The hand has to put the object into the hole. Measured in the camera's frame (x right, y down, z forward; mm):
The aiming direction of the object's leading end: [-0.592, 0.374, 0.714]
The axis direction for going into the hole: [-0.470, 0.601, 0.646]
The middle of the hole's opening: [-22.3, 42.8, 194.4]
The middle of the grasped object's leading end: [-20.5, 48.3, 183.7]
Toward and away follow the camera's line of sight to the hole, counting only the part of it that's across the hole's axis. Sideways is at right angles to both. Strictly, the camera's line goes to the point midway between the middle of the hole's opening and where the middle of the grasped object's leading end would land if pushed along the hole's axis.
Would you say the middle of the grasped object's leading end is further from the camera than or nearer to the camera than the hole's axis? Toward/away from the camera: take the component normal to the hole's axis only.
Nearer
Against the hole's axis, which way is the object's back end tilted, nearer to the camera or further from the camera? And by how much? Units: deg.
Nearer, 5.6°
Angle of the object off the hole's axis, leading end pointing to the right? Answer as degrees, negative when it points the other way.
-14.3
